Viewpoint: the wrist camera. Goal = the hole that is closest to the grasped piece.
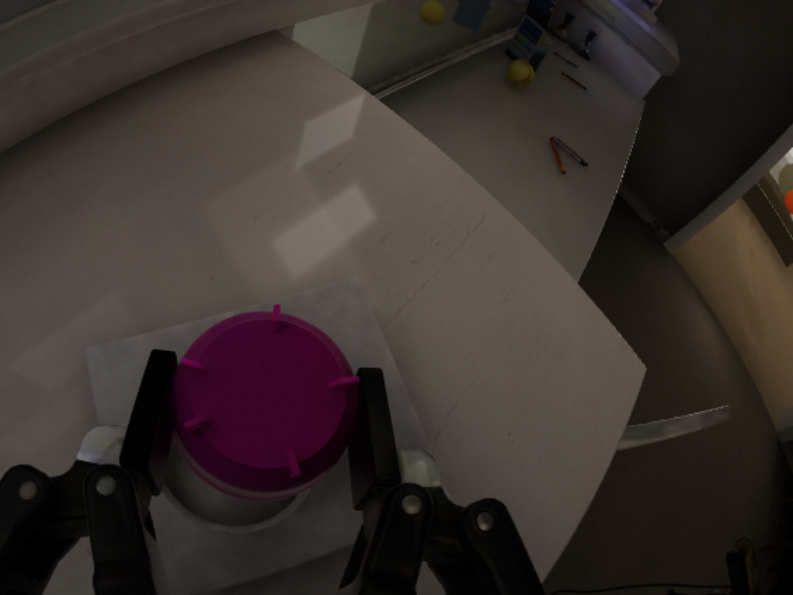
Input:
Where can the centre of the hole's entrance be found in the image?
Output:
[235, 450]

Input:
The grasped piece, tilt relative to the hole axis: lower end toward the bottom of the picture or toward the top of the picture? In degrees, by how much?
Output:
Down, 1°

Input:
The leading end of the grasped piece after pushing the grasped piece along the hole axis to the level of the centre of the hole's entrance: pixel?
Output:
[257, 418]

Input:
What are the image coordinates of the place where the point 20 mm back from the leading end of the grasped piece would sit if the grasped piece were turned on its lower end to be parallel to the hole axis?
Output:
[266, 401]

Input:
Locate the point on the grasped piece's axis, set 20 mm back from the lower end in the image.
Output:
[265, 399]

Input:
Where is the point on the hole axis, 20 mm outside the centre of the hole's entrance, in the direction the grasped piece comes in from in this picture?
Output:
[235, 448]

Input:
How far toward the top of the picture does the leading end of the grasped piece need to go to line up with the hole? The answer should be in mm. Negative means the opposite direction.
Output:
-13

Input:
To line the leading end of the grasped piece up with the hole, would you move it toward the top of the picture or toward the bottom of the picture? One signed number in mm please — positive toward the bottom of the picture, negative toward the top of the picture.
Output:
13
